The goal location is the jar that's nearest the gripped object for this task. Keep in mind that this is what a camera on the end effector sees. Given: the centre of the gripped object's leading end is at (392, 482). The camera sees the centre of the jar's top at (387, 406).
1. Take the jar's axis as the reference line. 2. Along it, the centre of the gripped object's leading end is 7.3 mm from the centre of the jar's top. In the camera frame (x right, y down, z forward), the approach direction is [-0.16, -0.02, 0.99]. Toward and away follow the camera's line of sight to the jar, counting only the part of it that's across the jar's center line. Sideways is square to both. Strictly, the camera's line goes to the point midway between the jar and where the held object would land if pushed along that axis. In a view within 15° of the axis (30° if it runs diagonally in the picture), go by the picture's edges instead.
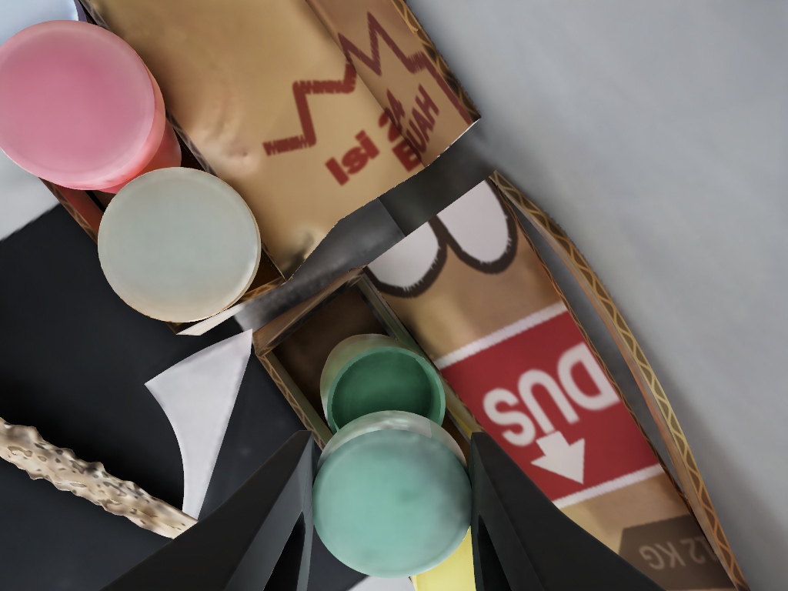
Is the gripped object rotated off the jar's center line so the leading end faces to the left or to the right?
Right

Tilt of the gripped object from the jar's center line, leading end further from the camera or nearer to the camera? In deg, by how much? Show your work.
Leading end at (392, 482)
10 mm back along its center line: (391, 509)
If it were straight, that would be at (400, 500)
The difference has a component of 3.2 px further from the camera
At about 5.28 px/mm, that's 3.2 / 5.28 = 0.6 mm
Its tail end leans asin(0.6 / 10) = 3° that way, so its leading end points nearer to the camera
Answer: 3° nearer

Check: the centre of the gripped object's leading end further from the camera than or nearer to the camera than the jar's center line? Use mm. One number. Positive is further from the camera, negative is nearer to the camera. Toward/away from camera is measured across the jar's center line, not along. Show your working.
Leading end at (392, 482), jar at (387, 406)
Gap along the axis ≈ 7.3 mm
Pushed straight on, it lands at (386, 471)
Its miss has a component of 55.2 px further from the camera
Scale that way ≈ 4.63 px/mm
Offset = 55.2 / 4.63 = 11.9 mm
Answer: 11.9

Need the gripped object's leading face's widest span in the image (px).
154

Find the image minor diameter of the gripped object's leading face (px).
141

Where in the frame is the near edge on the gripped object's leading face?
(353, 419)
